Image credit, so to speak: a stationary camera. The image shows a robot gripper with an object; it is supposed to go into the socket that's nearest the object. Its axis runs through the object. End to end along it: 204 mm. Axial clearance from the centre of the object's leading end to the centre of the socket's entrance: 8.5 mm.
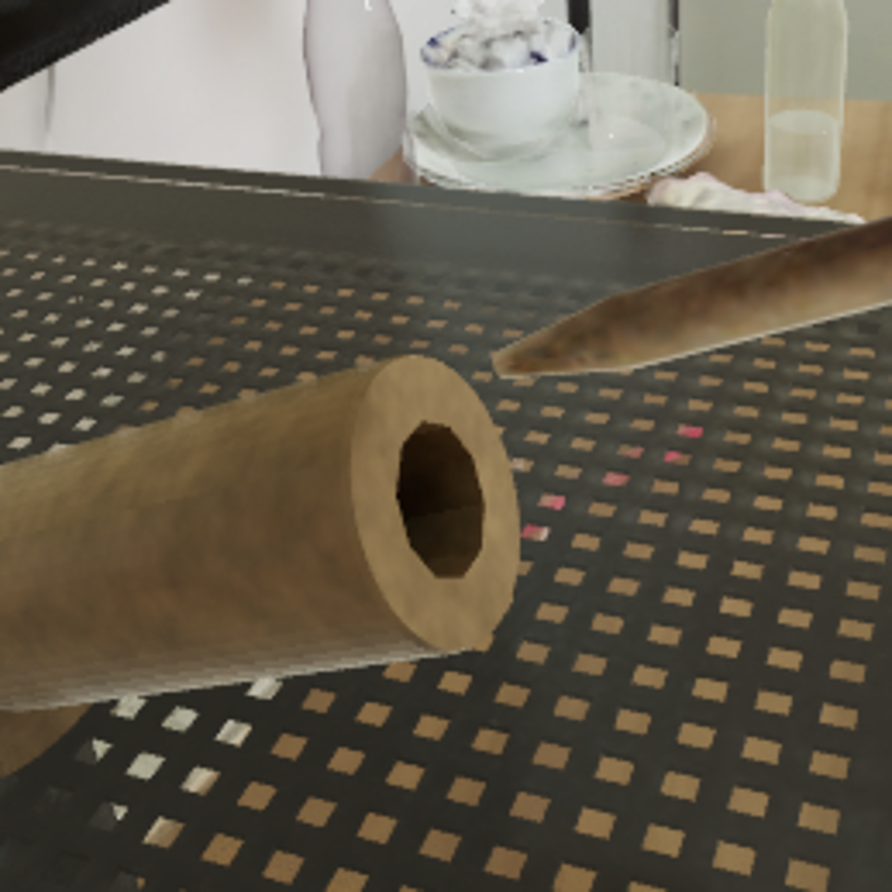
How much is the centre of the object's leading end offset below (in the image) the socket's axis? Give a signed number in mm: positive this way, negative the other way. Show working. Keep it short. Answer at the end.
Leading end at (499, 364), socket at (442, 499)
Gap along the axis ≈ 8.5 mm
Pushed straight in, it lands at (381, 395)
Its miss has a component of 114.9 px up in the image
Scale that way ≈ 16.14 px/mm
Offset = 114.9 / 16.14 = 7.1 mm
Answer: -7.1
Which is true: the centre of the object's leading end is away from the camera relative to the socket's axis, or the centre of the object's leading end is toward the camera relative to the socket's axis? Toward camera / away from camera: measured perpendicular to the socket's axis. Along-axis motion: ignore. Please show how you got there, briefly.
Leading end at (499, 364), socket at (442, 499)
Gap along the axis ≈ 8.5 mm
Pushed straight in, it lands at (381, 395)
Its miss has a component of 37.0 px toward the camera
Scale that way ≈ 8.98 px/mm
Offset = 37.0 / 8.98 = 4.1 mm
Answer: toward
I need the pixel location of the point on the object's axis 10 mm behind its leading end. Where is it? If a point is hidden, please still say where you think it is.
(655, 323)
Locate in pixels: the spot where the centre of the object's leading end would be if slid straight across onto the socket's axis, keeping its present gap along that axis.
(559, 475)
